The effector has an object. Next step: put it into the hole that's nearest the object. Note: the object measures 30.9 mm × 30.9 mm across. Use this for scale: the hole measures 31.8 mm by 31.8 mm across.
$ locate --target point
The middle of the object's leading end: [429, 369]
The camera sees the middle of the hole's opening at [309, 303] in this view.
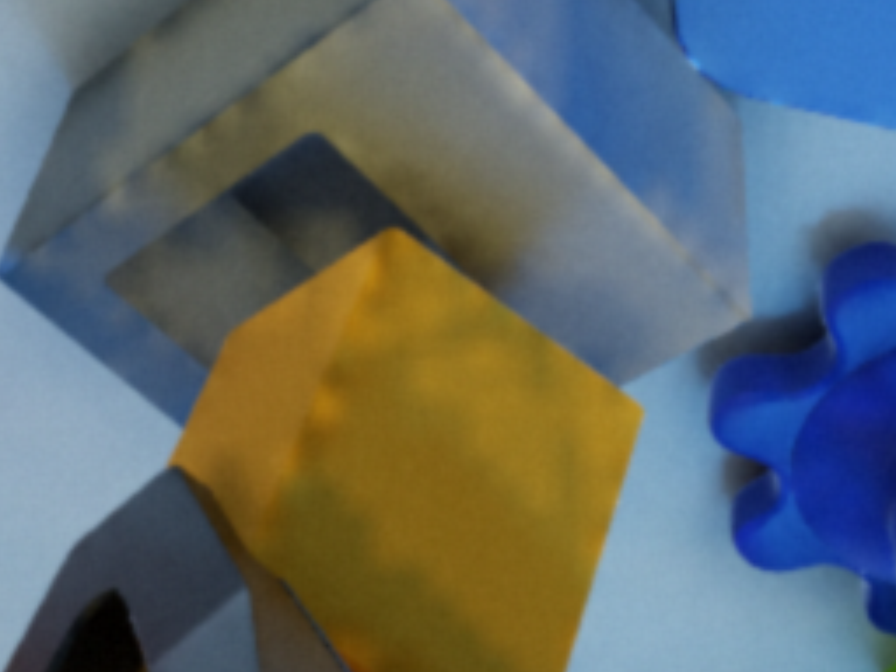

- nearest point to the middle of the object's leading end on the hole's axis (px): [290, 385]
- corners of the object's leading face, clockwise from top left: [225, 332], [393, 221], [651, 409], [458, 491]

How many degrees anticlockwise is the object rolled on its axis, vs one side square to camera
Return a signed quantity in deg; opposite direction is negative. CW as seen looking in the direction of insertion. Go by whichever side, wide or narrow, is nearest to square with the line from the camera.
-25
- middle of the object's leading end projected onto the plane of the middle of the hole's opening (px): [441, 286]
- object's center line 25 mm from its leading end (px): [343, 589]
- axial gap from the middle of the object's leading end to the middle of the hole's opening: 12.5 mm

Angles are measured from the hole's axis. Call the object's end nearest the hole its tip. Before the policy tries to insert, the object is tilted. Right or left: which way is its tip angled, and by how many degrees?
Right, 10 degrees

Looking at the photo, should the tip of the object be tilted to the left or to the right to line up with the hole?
To the left.
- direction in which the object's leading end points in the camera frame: [0.34, -0.77, 0.54]
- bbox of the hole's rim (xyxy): [98, 127, 525, 452]
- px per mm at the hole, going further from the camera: 7.1
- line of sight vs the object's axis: 58°

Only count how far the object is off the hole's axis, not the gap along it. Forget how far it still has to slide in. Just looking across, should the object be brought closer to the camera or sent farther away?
farther away
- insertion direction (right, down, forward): [0.14, -0.66, 0.74]

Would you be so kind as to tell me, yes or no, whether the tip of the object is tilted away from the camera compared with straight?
No

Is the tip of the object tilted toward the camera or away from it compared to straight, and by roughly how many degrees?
Toward the camera, 14°

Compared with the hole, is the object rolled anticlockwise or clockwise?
anticlockwise
